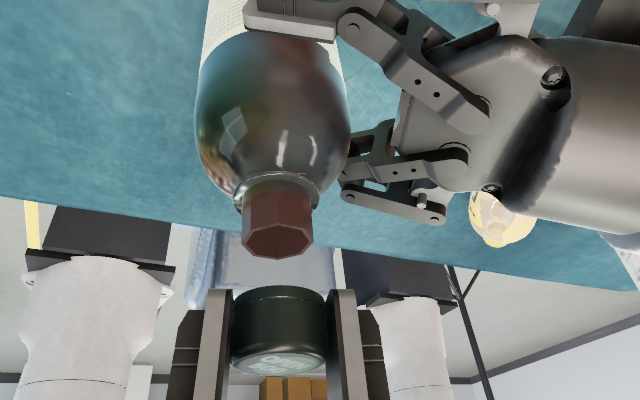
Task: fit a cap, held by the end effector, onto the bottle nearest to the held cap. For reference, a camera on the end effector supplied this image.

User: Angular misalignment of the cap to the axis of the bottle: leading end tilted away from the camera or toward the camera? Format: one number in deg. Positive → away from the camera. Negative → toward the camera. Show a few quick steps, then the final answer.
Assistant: Leading end at (279,304)
10 mm back along its center line: (279,335)
If it were straight, that would be at (280,335)
The difference has a component of 0.1 px toward the camera
At about 1.05 px/mm, that's 0.1 / 1.05 = 0.1 mm
Its rear end leans asin(0.1 / 10) = 1° that way, so its leading end points away from the camera
Answer: 1
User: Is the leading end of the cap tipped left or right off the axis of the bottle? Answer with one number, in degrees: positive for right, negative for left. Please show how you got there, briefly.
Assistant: Leading end at (279,304)
10 mm back along its center line: (279,335)
If it were straight, that would be at (280,335)
The difference has a component of 0.8 px left
At about 3.25 px/mm, that's 0.8 / 3.25 = 0.2 mm
Its rear end leans asin(0.2 / 10) = 1° that way, so its leading end points right
Answer: 1
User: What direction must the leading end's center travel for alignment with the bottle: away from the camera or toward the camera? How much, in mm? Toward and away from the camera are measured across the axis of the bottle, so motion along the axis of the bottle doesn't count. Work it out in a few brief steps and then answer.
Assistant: Leading end at (279,304), bottle at (277,242)
Gap along the axis ≈ 19.8 mm
Pushed straight on, it lands at (278,250)
Its miss has a component of 7.6 px away from the camera
Scale that way ≈ 1.44 px/mm
Offset = 7.6 / 1.44 = 5.3 mm
Answer: toward, 5.3 mm
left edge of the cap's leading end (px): (232,305)
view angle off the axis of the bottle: 60°
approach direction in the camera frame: [-0.08, -0.80, 0.59]
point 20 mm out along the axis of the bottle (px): (278,298)
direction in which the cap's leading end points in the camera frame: [-0.06, -0.80, 0.60]
